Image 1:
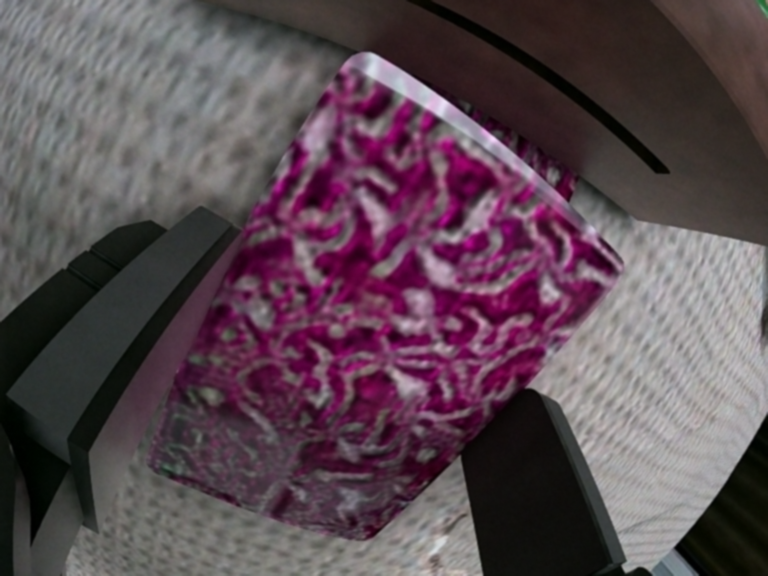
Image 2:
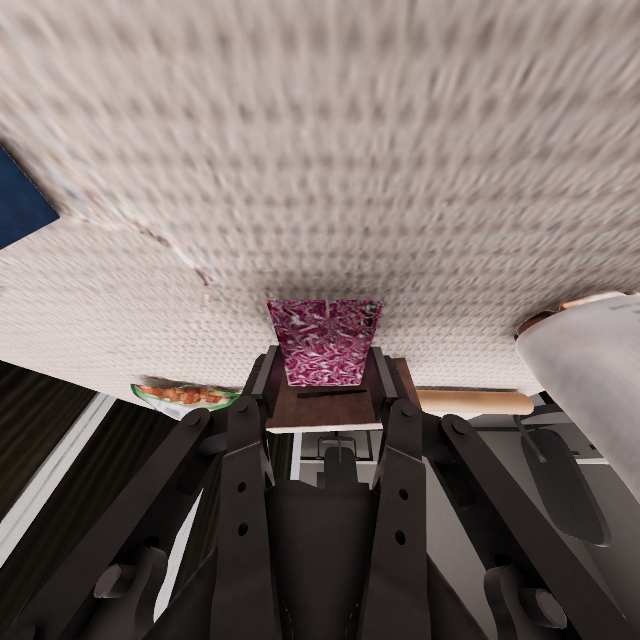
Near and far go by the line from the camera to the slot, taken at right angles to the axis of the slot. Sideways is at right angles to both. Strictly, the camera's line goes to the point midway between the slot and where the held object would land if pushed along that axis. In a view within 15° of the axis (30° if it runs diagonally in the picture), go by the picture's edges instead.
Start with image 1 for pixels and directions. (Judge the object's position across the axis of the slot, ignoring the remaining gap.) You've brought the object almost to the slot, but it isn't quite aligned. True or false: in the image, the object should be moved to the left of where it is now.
True
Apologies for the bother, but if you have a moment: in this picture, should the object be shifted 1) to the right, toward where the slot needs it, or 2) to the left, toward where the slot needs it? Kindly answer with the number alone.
2
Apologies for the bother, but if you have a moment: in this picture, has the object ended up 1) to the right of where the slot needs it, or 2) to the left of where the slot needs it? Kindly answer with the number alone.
1
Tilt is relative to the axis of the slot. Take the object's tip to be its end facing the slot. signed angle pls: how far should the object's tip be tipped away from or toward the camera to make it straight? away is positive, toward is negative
+2.3°
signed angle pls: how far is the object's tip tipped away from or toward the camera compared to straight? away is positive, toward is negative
-2.3°
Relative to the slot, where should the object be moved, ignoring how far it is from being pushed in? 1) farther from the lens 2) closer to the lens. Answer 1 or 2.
2
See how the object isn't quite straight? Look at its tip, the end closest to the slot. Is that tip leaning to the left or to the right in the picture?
Right
